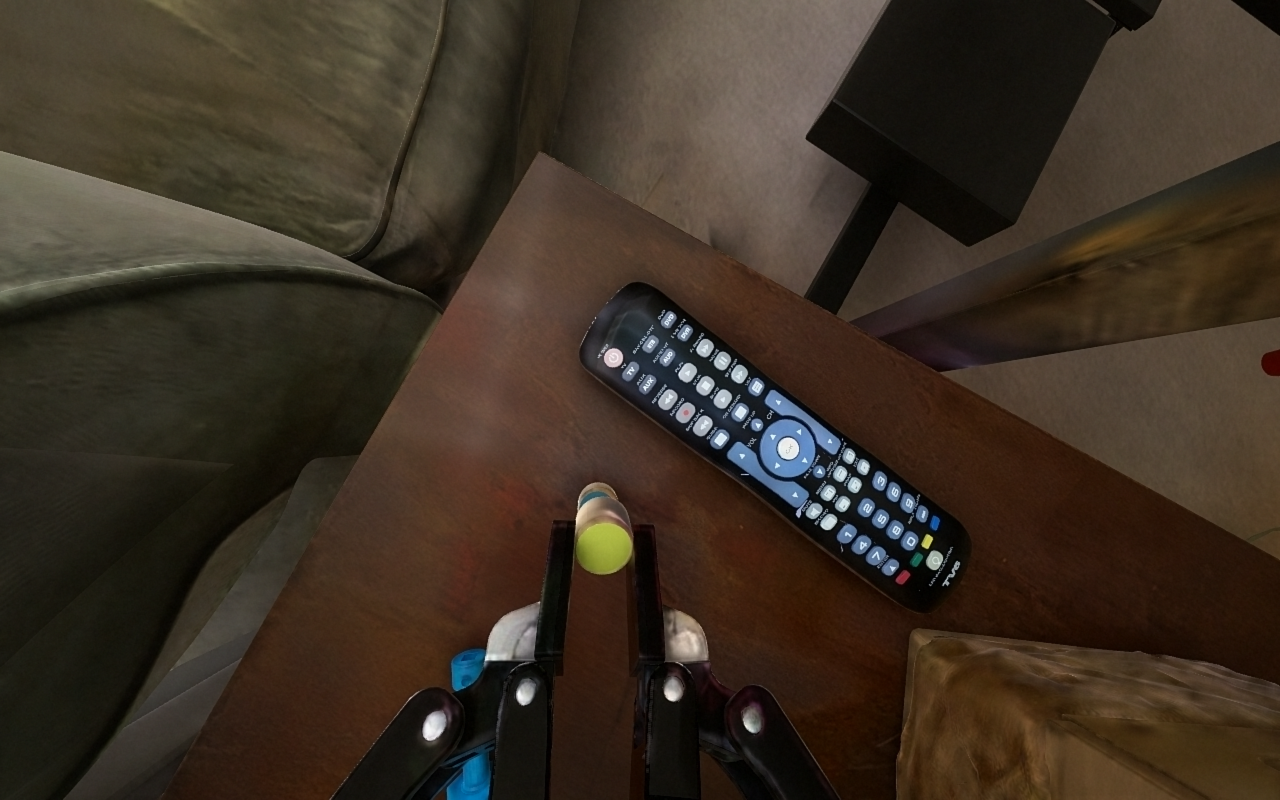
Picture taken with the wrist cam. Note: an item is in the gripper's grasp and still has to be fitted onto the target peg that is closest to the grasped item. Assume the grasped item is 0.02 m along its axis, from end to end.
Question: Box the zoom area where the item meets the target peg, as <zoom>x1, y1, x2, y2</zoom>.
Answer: <zoom>530, 460, 660, 590</zoom>
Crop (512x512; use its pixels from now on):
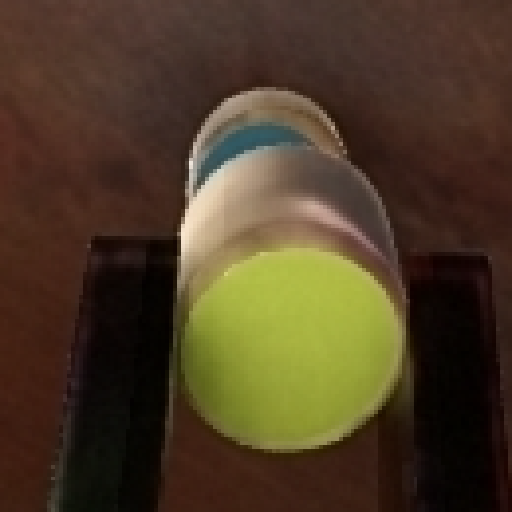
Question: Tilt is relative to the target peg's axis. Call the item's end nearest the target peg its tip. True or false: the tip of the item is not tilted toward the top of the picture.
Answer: False
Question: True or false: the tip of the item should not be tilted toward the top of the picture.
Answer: True
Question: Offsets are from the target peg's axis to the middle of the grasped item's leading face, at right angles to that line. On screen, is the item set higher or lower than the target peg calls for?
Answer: higher
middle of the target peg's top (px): [271, 192]
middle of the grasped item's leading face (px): [285, 241]
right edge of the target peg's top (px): [355, 190]
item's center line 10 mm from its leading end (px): [288, 290]
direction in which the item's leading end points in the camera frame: [-0.12, -0.11, 0.99]
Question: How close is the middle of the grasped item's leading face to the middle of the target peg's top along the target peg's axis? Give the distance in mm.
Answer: Hard to tell from nearly end-on: roughly 27 to 47 mm. A look from the side would help.
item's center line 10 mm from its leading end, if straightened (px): [290, 267]
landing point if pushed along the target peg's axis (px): [273, 175]
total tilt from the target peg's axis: 11°
